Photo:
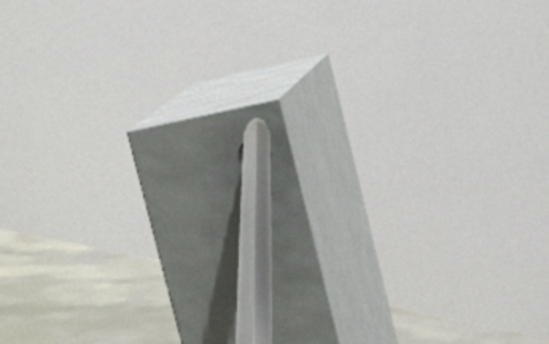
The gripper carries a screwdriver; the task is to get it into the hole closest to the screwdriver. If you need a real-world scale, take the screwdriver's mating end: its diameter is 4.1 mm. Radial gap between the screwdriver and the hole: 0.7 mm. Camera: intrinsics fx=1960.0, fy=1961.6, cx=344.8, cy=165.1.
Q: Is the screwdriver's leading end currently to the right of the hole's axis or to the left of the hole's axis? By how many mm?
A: 0.5 mm right
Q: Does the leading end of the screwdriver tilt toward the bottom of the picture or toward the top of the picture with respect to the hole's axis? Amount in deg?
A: 8° up
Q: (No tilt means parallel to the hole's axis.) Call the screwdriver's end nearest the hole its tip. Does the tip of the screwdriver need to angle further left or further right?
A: Further right
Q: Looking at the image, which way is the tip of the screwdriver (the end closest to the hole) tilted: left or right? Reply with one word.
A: left
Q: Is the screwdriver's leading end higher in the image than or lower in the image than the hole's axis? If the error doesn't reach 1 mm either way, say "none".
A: Higher
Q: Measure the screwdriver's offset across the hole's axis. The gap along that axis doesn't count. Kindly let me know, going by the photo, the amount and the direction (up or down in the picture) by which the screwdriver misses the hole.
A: Up, 5.3 mm
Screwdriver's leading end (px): (257, 122)
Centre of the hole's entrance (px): (254, 155)
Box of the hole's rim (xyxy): [237, 138, 271, 173]
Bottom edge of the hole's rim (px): (254, 173)
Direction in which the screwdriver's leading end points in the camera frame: [-0.04, -0.33, 0.94]
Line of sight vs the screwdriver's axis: 18°
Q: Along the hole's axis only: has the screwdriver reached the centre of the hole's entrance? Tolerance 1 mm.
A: Yes
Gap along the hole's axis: 0.3 mm
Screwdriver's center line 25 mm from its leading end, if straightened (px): (223, 153)
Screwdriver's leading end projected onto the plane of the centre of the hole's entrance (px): (257, 121)
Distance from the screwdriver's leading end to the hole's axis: 5.4 mm
